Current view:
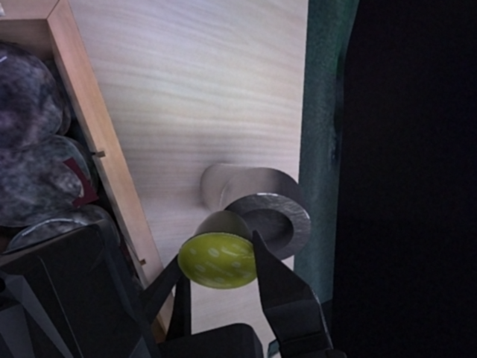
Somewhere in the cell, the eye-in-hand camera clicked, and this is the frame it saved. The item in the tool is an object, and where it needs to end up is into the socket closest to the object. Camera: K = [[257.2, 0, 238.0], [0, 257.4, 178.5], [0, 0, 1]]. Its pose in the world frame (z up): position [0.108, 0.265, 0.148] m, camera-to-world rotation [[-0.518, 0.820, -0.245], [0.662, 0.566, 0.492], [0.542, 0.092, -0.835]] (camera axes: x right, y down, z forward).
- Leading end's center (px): (224, 224)
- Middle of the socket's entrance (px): (263, 232)
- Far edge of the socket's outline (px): (261, 253)
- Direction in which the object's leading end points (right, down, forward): [0.03, -0.55, 0.84]
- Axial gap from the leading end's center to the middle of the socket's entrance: 0.3 mm
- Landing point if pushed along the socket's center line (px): (224, 224)
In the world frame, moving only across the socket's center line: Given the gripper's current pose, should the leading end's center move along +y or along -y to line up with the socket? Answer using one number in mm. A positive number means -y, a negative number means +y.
-23.8
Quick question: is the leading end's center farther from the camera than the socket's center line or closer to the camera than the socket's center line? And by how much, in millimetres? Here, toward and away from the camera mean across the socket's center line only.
Closer, 6.3 mm
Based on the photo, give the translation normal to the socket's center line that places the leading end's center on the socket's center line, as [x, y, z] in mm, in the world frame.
[-10.3, 23.8, 14.0]
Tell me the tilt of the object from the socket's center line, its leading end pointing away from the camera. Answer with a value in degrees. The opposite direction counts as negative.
-1
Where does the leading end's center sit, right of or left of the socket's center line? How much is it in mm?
Left, 28.8 mm
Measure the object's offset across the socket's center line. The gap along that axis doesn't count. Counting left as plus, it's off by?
28.8 mm
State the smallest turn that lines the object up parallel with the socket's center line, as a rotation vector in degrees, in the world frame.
[1, 0, -1]
